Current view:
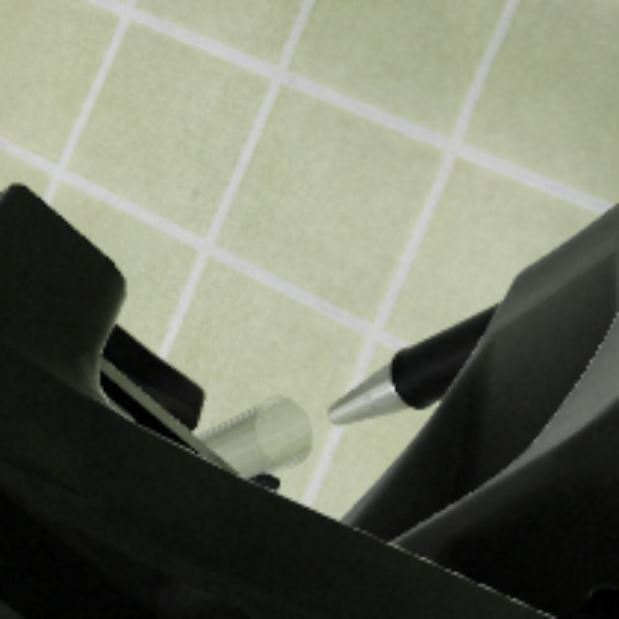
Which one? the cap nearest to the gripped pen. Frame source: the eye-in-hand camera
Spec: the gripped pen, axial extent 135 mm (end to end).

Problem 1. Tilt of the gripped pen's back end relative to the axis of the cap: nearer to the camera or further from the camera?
Further
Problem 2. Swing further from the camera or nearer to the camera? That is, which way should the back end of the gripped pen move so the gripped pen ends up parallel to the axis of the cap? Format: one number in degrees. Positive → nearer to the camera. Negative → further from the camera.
5
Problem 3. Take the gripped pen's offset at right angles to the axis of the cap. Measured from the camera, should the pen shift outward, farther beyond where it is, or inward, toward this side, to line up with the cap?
Inward
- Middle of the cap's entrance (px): (283, 431)
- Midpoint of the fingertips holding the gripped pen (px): (614, 294)
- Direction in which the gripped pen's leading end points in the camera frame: [-0.74, 0.43, 0.52]
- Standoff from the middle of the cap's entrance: 1.5 mm
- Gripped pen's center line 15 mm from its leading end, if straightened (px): (404, 383)
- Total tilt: 5 degrees
